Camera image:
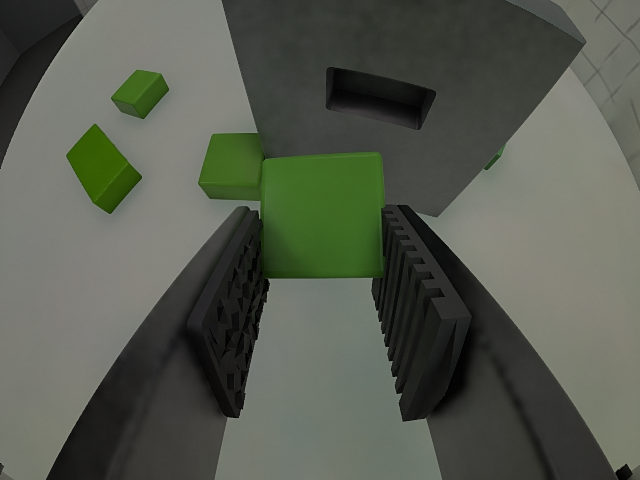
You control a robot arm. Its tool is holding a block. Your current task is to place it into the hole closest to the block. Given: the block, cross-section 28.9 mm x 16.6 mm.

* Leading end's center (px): [324, 165]
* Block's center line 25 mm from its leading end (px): [325, 262]
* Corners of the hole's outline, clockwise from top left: [326, 66], [437, 91], [419, 131], [325, 109]
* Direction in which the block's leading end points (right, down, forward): [-0.01, -0.99, 0.11]
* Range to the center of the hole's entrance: 8.4 cm
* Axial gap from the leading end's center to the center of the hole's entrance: 21.7 mm
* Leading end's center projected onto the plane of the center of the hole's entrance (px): [341, 107]
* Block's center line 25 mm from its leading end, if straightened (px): [298, 256]
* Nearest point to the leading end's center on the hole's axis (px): [365, 160]
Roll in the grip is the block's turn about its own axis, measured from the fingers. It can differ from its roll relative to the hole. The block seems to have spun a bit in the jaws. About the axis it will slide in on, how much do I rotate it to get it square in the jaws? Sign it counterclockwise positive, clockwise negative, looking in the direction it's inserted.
-8°
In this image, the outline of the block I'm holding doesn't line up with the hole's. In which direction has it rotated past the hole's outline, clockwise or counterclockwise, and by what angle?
Counterclockwise, 7°.
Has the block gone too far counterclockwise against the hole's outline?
Yes
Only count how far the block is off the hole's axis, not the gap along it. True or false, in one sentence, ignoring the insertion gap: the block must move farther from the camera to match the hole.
False, it must not move farther from the camera.
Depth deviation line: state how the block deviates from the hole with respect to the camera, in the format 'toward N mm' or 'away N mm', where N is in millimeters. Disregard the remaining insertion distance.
away 6.9 mm
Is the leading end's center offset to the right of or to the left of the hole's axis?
Left
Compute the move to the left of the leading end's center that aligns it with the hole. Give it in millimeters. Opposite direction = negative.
-9.7
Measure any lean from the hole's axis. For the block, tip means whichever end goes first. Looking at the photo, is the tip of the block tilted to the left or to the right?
To the left.
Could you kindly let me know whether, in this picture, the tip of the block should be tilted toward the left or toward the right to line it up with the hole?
The tip should be tilted toward the right.
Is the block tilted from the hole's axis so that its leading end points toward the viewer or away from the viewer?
Toward
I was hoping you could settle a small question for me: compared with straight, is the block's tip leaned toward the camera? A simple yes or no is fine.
Yes
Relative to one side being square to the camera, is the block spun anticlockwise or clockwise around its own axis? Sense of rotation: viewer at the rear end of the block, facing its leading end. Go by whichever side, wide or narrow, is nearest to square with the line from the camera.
Anticlockwise
